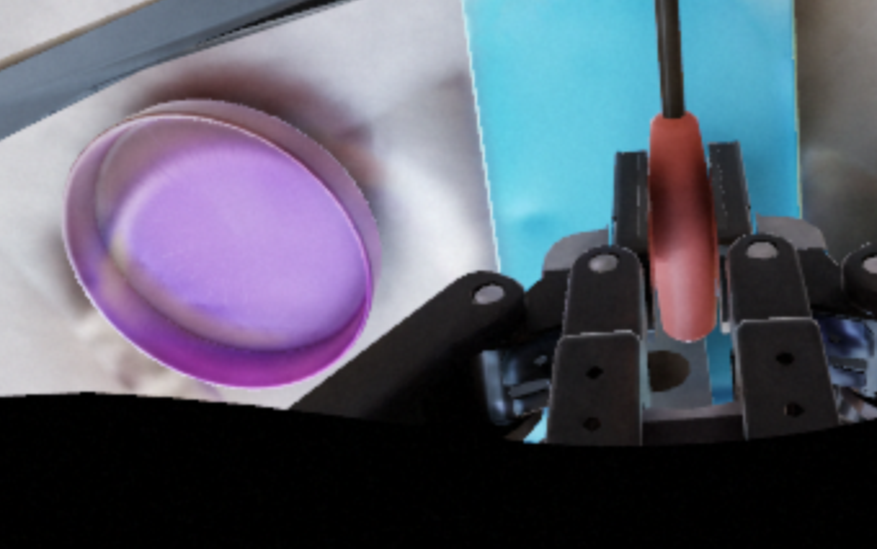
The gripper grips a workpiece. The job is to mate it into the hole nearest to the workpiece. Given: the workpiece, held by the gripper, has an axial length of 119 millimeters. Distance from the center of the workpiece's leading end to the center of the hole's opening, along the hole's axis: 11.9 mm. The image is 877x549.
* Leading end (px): (689, 330)
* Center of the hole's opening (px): (657, 370)
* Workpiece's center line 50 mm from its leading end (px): (675, 120)
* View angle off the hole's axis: 53.5 deg
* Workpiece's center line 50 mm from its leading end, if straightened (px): (674, 121)
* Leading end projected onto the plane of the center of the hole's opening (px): (693, 376)
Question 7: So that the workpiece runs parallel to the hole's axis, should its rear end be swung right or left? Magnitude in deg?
Left, 0.3 deg
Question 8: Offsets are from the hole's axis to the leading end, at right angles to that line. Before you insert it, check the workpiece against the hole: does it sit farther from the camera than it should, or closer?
Closer
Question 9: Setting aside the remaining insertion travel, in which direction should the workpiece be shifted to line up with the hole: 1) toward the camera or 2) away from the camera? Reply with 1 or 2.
2
